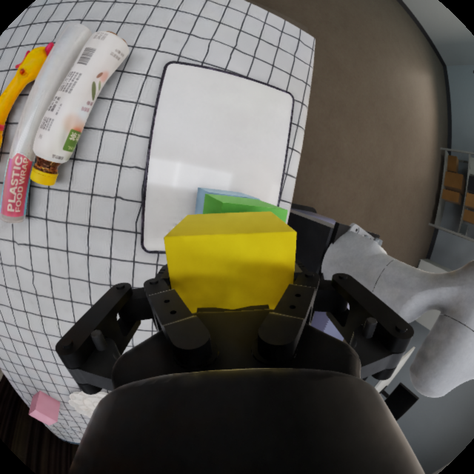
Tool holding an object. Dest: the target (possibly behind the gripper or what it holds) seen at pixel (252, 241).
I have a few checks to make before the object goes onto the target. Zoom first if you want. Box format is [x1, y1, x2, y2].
[120, 130, 370, 380]
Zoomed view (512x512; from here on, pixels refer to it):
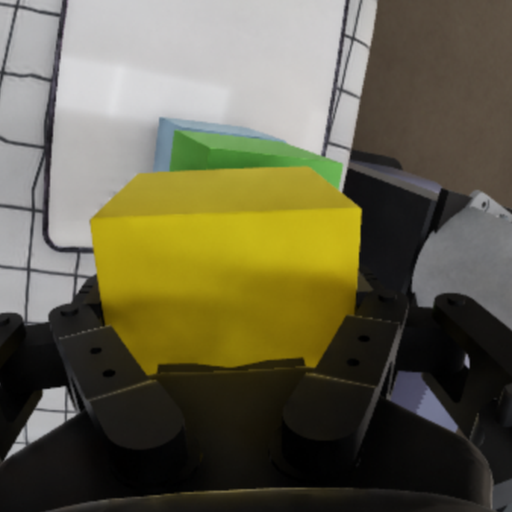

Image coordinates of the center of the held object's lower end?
(226, 251)

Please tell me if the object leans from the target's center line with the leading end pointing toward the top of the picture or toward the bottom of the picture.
Down

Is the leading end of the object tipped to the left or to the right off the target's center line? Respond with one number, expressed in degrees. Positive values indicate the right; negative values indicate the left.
19

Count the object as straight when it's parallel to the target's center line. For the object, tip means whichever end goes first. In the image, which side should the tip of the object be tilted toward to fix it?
Left

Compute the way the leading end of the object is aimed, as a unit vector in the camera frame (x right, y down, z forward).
[-0.04, -0.27, 0.96]

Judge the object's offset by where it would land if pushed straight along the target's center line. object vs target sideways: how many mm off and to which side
28.5 mm, left

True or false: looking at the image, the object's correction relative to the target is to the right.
True

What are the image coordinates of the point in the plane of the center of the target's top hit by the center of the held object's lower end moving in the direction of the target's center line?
(214, 237)

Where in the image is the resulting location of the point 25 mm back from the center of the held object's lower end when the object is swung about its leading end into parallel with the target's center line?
(249, 275)

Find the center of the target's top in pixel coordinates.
(270, 227)

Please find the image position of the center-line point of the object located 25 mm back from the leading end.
(227, 273)

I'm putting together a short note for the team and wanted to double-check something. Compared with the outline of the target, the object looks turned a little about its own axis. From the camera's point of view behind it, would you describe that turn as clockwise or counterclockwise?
Counterclockwise

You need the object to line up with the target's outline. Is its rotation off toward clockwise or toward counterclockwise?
It's off toward counterclockwise.

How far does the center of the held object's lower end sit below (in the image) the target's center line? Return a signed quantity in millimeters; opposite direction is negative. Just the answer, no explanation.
1.0

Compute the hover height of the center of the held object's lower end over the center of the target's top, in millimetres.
17.3
